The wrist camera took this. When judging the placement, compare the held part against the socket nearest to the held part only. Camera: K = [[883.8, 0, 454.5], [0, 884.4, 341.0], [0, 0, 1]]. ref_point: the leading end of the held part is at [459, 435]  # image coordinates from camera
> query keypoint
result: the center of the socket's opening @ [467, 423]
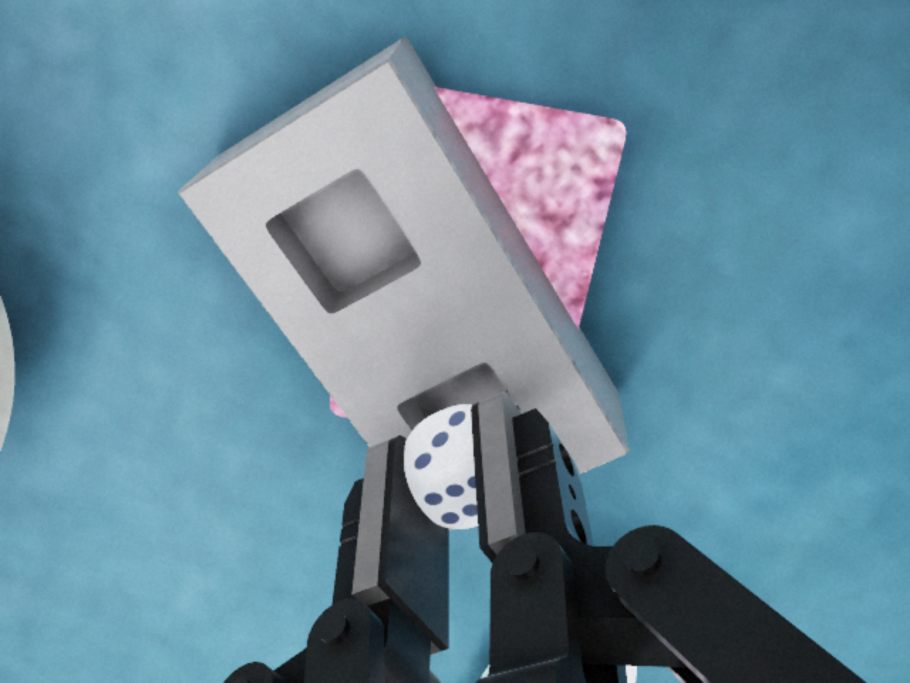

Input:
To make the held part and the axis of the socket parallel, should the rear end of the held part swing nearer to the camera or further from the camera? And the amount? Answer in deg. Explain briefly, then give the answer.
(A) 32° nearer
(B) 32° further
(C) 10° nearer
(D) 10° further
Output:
If it were straight, the held part would be seen about 34° from end-on
It's seen about 44° from end-on
Its rear end leans 44 - 34 = 10° further from the camera, so its leading end points nearer to the camera
Answer: C

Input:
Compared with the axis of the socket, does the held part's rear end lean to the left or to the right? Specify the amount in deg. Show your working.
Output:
Leading end at [459, 435]
10 mm back along its center line: [462, 470]
If it were straight, that would be at [456, 463]
The difference has a component of 6.3 px to the right
At about 5.05 px/mm, that's 6.3 / 5.05 = 1.2 mm
Its rear end leans asin(1.2 / 10) = 7° that way, so its leading end points to the left
Answer: 7° right

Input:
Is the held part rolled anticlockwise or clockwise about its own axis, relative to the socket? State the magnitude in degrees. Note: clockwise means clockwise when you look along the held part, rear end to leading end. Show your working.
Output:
Across its leading end, its midline runs from [423, 450] to [497, 418]
Matched to the socket, that would run from [424, 451] to [496, 417]
So it's rolled about 2° clockwise
Answer: 2° clockwise

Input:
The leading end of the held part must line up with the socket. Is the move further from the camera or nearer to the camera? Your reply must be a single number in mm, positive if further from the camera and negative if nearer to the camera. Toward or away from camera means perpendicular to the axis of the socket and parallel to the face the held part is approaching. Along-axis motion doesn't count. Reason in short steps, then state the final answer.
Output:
Leading end at [459, 435], socket at [467, 423]
Gap along the axis ≈ 8.7 mm
Pushed straight in, it lands at [462, 412]
Its miss has a component of 10.5 px nearer to the camera
Scale that way ≈ 3.9 px/mm
Offset = 10.5 / 3.9 = 2.7 mm
Answer: 2.7

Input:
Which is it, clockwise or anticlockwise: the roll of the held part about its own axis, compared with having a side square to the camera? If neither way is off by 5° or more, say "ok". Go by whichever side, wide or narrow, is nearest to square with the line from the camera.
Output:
anticlockwise
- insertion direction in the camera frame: [0.07, -0.46, 0.89]
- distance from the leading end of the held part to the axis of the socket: 3.0 mm
